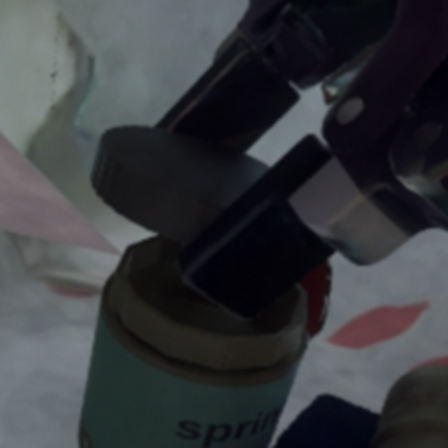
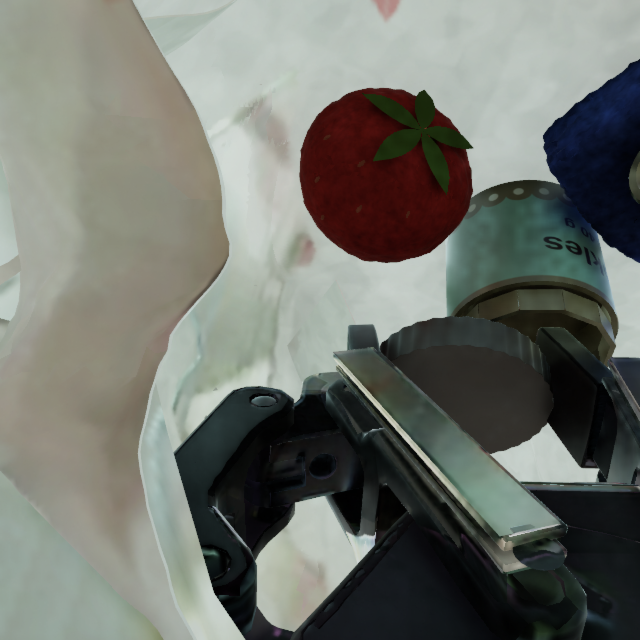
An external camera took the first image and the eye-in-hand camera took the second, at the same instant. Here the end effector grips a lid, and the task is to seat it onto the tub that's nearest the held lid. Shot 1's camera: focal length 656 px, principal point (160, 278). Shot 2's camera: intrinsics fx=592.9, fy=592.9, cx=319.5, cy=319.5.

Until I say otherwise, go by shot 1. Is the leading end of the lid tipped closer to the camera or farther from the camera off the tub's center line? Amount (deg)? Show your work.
Leading end at (190, 204)
10 mm back along its center line: (204, 164)
If it were straight, that would be at (200, 164)
The difference has a component of 1.1 px farther from the camera
At about 1.55 px/mm, that's 1.1 / 1.55 = 0.7 mm
Its back end leans asin(0.7 / 10) = 4° that way, so its leading end points closer to the camera
Answer: 4 deg closer

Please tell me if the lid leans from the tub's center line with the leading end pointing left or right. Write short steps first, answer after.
Leading end at (190, 204)
10 mm back along its center line: (204, 164)
If it were straight, that would be at (200, 164)
The difference has a component of 3.9 px right
At about 4.39 px/mm, that's 3.9 / 4.39 = 0.9 mm
Its back end leans asin(0.9 / 10) = 5° that way, so its leading end points left
Answer: Left

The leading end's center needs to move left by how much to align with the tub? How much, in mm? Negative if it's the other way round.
-9.0

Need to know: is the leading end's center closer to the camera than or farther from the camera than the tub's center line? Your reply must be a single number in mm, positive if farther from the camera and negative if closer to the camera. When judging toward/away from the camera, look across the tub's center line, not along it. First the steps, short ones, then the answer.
Shot 1: leading end at (190, 204), tub at (213, 280)
Shot 2: leading end at (456, 377), tub at (532, 357)
Let g be the gap along the axis, d the offset away from shot 1's camera, and s the offset to the right in shot 1
s ≈ -9.0 mm
In shot 1 it looks 16.0 mm out along the axis: 0.87 g + 0.5 d + 0.02 s = 16.0
In shot 2 it looks 3.8 mm out along the axis: 0.82 g - 0.36 d - 0.44 s = 3.8
Solving: g = 7.9 mm, d = 18.5 mm
Answer: 18.5
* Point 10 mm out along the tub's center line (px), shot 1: (224, 240)
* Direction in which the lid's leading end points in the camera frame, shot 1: [-0.28, 0.85, 0.45]
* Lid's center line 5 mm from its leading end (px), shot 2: (456, 392)
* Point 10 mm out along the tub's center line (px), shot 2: (535, 388)
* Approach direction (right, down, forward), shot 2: [0.12, -0.78, 0.61]
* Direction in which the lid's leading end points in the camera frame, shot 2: [0.16, -0.71, 0.69]
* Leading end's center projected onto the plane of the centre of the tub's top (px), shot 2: (456, 354)
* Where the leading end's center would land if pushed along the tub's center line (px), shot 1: (184, 233)

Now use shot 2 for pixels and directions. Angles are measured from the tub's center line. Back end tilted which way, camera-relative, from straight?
Toward the camera.
